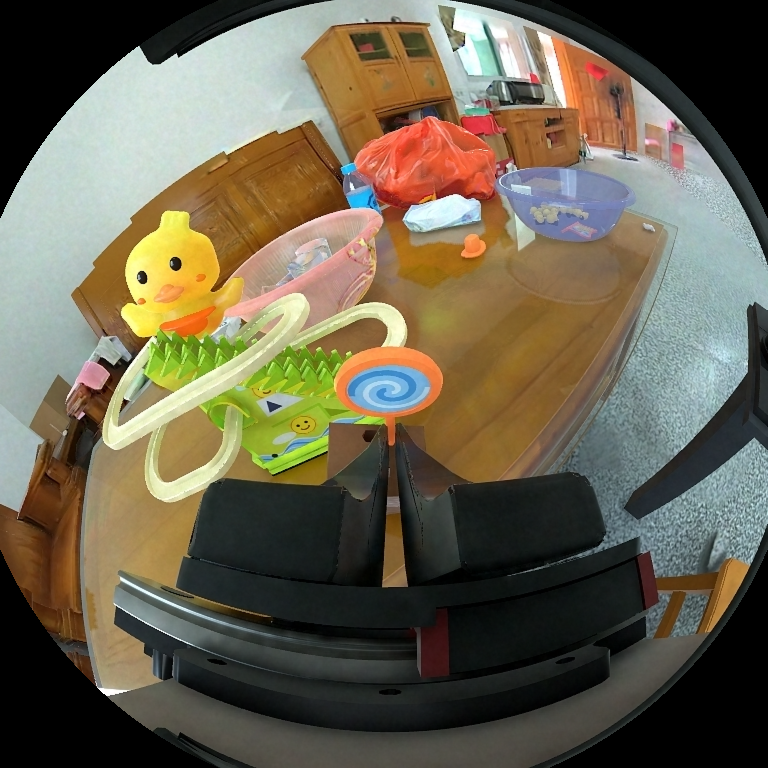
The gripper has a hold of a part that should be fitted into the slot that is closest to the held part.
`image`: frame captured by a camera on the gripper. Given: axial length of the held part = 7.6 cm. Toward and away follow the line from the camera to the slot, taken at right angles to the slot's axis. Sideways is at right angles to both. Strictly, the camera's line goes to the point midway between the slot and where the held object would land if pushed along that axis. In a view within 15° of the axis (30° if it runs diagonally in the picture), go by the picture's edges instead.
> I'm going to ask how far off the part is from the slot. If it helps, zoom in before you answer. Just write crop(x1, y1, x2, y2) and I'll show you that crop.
crop(330, 340, 490, 500)
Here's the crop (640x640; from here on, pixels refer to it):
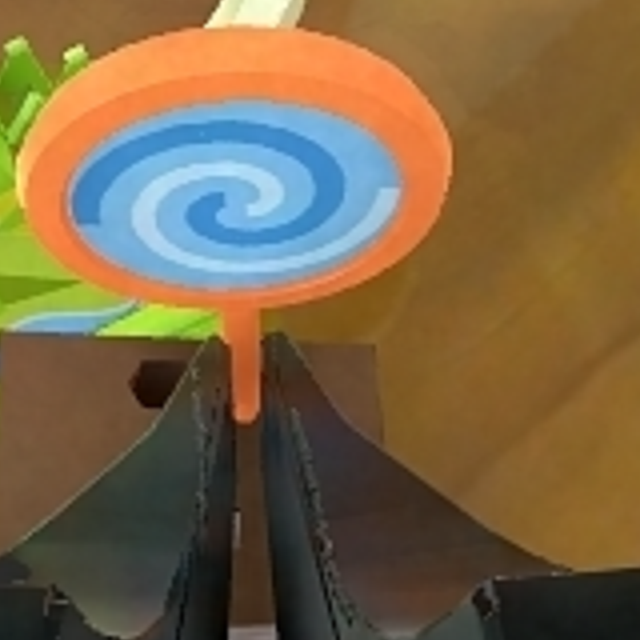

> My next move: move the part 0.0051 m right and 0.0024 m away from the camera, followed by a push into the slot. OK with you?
No. That move goes the wrong way. Tilt the part's back end 12° right, pivoting on its leading end. Move the part 0.0051 m left and 0.0024 m away from the camera. Then push it straight in.

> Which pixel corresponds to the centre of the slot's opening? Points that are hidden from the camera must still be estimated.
(214, 386)

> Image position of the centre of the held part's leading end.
(243, 410)

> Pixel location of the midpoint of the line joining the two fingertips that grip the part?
(244, 322)

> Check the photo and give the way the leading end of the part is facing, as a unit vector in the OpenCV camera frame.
[0.04, 0.58, 0.81]

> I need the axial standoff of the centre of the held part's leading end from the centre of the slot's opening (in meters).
0.0027 m

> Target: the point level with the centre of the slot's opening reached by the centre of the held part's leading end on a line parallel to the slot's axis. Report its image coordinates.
(239, 417)

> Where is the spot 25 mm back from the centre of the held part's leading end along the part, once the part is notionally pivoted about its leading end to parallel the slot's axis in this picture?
(282, 340)

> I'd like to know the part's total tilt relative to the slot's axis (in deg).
12°
